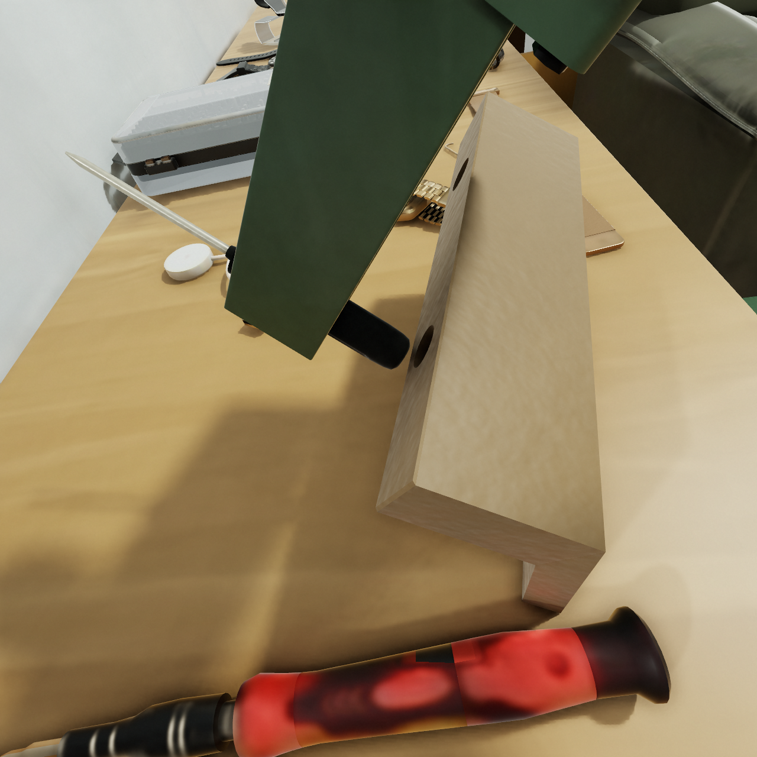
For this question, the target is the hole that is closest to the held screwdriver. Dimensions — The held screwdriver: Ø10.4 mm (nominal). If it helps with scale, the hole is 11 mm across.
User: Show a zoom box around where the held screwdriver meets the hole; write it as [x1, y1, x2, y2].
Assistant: [310, 280, 460, 430]
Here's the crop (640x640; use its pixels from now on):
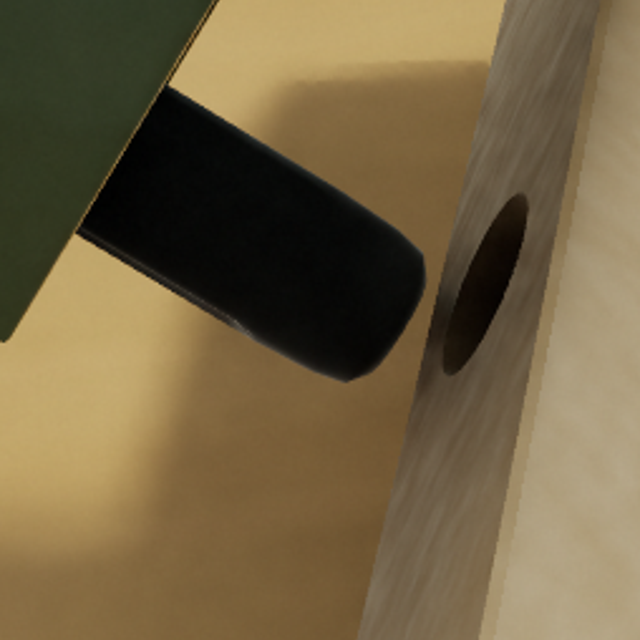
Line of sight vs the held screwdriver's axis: 81 degrees
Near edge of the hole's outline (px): (506, 291)
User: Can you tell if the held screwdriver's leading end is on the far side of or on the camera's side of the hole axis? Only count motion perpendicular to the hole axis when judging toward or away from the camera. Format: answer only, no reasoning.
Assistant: Far side
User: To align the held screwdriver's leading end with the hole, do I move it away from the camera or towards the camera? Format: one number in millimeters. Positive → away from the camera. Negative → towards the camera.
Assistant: -8.6
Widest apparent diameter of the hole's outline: 198 px
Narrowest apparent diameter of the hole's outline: 43 px
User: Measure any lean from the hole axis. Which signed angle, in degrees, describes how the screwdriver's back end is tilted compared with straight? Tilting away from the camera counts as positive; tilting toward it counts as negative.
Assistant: +2°
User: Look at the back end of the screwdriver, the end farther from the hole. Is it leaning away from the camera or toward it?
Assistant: Away
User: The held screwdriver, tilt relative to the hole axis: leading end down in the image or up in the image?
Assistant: Down
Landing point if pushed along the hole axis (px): (428, 338)
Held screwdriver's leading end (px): (396, 326)
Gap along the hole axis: 2.1 mm
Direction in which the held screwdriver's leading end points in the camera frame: [0.85, 0.51, 0.13]
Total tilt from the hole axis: 10 degrees
